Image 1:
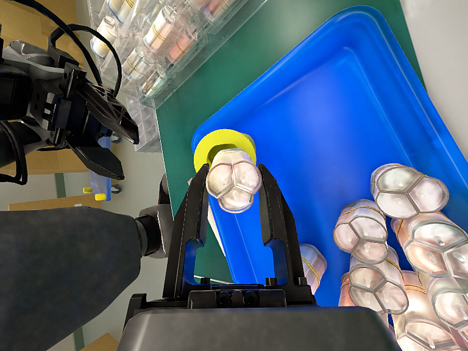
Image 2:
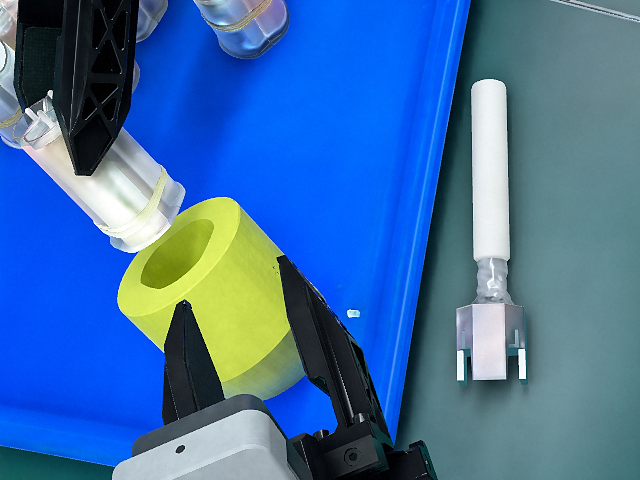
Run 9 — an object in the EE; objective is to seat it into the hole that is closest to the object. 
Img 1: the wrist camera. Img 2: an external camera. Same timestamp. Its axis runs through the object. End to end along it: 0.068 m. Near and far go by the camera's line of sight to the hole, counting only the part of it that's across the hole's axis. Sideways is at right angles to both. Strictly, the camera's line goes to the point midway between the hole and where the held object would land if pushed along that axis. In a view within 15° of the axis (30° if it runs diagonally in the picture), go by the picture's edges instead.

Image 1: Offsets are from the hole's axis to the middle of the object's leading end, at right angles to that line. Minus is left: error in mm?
6 mm

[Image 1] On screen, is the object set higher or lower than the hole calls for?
lower

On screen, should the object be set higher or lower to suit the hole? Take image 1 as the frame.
higher

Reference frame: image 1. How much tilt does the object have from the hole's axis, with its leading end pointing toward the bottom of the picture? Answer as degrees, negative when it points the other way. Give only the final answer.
0.6

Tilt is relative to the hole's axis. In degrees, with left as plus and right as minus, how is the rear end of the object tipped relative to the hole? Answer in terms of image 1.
+3.9°
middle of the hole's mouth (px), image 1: (225, 161)
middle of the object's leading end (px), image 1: (232, 167)
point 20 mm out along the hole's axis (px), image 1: (226, 164)
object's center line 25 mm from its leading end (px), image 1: (233, 172)
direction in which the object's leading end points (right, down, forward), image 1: [-0.03, -0.23, 0.97]
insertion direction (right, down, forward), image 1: [-0.10, -0.24, 0.97]
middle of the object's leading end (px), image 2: (149, 218)
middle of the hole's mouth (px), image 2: (177, 254)
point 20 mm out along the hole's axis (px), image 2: (145, 222)
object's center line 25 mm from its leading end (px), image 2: (110, 178)
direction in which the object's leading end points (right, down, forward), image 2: [0.56, 0.64, 0.52]
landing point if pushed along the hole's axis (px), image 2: (176, 247)
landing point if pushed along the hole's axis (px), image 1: (230, 163)

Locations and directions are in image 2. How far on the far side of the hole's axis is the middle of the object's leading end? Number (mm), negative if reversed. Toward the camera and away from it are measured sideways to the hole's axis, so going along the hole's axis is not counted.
6

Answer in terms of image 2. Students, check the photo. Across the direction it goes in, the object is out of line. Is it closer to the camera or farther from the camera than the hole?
Farther
